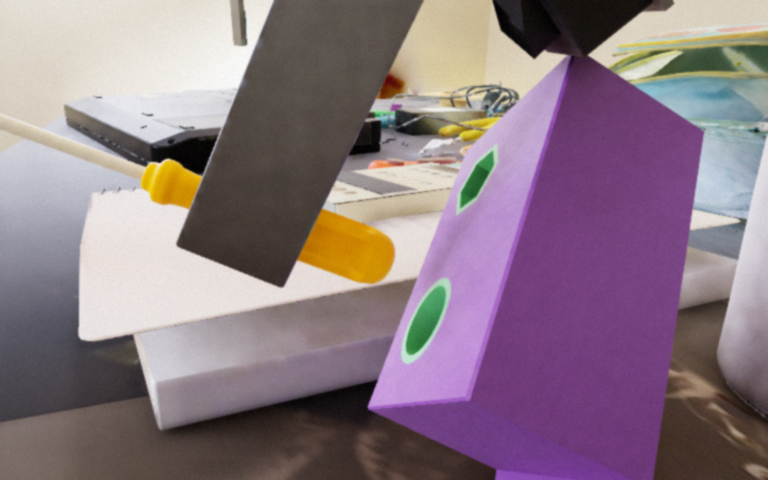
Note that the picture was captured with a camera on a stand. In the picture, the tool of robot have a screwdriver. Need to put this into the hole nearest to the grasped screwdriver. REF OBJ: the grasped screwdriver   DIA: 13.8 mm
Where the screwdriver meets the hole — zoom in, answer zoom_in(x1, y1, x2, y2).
zoom_in(270, 190, 500, 420)
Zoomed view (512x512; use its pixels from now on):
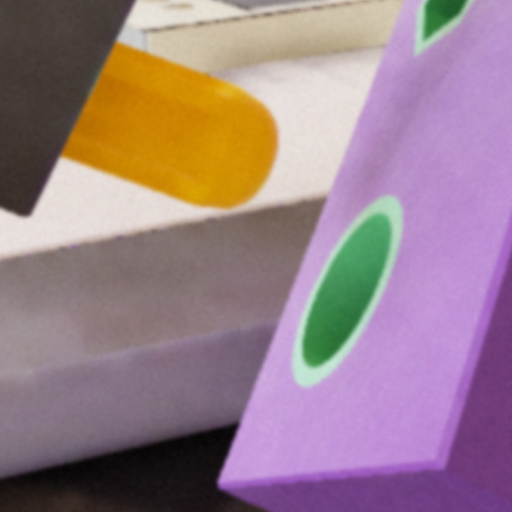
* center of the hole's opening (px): (345, 289)
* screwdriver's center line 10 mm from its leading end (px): (182, 133)
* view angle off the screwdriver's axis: 76°
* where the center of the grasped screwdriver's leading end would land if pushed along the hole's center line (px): (356, 211)
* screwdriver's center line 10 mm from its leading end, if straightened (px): (186, 122)
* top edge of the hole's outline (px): (384, 213)
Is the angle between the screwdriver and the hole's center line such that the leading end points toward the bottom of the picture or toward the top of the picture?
up
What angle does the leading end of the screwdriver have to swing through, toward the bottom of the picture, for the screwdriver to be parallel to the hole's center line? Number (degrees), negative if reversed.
8
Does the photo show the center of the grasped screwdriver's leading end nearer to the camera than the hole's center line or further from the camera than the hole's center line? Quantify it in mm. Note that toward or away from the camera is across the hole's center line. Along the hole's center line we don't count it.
9.2 mm further
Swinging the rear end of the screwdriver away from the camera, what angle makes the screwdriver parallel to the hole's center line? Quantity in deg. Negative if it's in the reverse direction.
2
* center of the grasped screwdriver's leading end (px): (266, 164)
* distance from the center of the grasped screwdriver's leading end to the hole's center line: 12.1 mm
